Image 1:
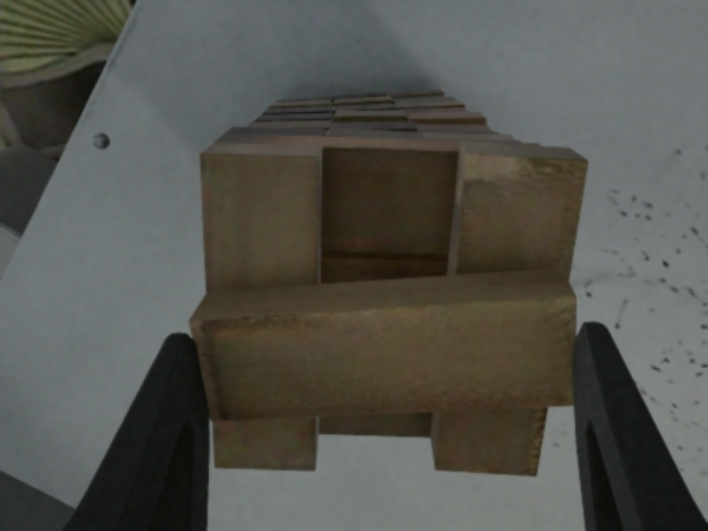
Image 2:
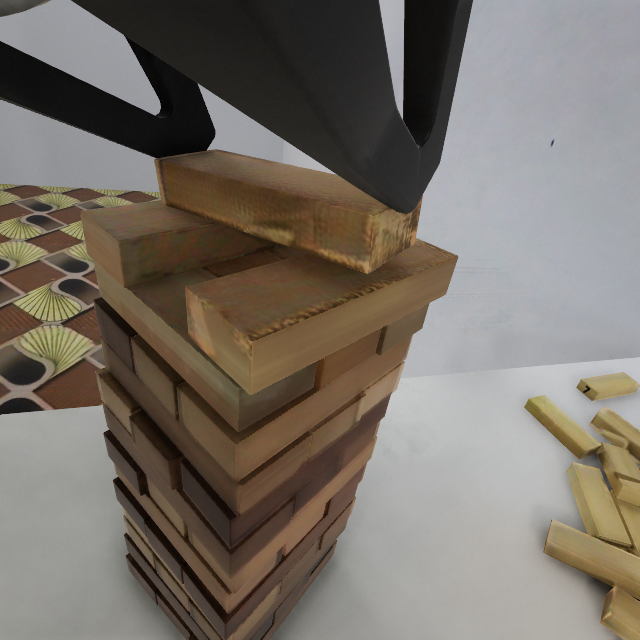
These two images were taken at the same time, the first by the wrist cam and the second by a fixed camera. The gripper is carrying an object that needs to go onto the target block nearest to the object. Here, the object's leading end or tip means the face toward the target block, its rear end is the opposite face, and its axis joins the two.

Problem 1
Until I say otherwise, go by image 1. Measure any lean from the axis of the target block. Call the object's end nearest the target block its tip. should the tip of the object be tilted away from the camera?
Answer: yes
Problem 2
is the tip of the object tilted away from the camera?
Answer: no
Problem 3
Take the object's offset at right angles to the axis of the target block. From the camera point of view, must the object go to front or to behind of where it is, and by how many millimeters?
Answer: To behind, 2 mm
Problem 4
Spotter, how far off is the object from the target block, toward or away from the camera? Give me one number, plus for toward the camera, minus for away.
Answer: +2 mm
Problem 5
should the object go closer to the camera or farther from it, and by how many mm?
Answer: farther from the camera, 2 mm
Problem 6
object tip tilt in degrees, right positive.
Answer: 4.8
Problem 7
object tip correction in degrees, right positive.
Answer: -4.8
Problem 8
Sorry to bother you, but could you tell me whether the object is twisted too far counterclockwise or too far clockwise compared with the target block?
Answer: Counterclockwise
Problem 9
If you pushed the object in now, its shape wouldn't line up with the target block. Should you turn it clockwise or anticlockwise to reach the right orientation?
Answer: Turn it clockwise.
